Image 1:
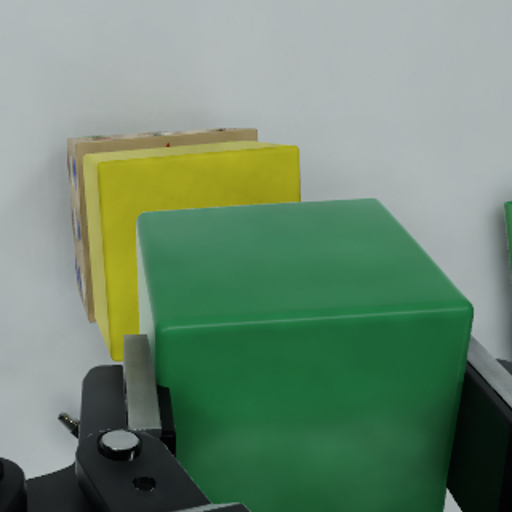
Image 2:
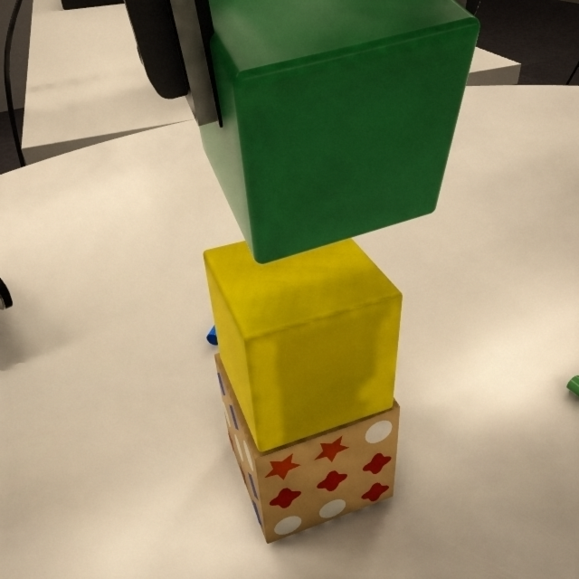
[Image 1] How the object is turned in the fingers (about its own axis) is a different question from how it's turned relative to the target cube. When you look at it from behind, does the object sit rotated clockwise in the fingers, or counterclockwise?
counterclockwise
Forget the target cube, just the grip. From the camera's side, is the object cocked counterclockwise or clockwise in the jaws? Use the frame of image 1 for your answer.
counterclockwise
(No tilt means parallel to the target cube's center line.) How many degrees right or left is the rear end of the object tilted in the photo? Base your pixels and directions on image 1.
3° left.
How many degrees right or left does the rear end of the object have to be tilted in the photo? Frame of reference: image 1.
3° right.
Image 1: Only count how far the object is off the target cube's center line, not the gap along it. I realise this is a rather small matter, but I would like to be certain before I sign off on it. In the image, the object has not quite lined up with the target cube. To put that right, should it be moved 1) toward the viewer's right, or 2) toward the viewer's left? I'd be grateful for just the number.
2
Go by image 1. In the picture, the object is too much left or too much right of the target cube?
Too much right
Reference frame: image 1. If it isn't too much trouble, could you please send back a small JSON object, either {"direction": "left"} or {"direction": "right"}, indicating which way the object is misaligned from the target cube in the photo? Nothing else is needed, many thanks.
{"direction": "right"}
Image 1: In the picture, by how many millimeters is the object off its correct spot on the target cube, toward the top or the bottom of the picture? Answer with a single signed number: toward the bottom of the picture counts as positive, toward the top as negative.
+7 mm
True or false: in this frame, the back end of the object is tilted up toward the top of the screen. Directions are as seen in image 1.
False
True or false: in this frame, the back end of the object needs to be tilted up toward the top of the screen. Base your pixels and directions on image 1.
True
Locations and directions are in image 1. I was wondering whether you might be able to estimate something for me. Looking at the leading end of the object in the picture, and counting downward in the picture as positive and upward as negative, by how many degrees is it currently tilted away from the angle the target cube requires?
-15°
